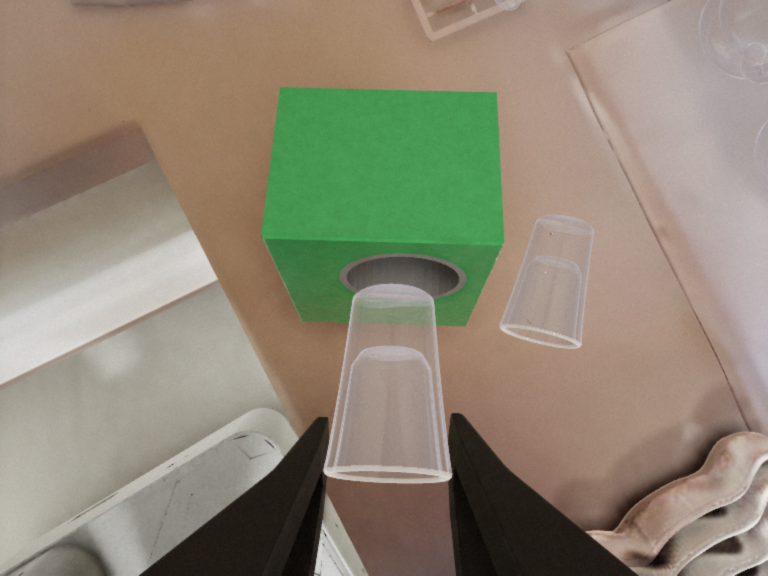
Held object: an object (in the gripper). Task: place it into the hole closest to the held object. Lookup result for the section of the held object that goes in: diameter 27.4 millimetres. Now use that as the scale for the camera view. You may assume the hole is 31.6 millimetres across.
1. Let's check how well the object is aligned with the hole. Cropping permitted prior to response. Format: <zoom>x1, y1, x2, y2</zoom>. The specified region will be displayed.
<zoom>240, 170, 580, 510</zoom>
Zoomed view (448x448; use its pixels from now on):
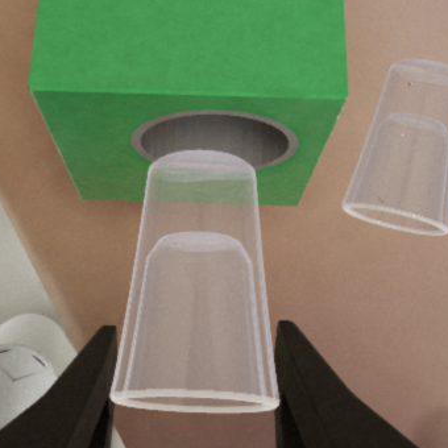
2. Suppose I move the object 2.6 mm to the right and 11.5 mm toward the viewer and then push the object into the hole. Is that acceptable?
Not yet. Swing the object's back end 2.9 deg away from the viewer, pivoting on its leading end. Then make that move, and guide it straight in.
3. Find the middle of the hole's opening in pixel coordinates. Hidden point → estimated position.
(214, 145)
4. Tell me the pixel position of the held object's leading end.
(202, 170)
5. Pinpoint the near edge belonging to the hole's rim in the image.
(215, 114)
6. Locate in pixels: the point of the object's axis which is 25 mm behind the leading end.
(198, 277)
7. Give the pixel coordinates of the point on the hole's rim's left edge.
(140, 143)
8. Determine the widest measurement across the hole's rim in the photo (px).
148
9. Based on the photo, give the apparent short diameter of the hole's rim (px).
56
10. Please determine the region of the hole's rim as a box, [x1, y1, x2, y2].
[141, 114, 289, 170]
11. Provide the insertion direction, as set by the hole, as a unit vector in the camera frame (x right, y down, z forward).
[0.03, -0.93, 0.36]
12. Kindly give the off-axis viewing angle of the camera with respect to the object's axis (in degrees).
67.0
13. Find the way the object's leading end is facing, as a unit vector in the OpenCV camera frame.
[0.04, -0.91, 0.41]
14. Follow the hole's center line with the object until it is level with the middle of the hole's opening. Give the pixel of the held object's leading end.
(202, 163)
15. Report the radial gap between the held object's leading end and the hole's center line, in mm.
11.8
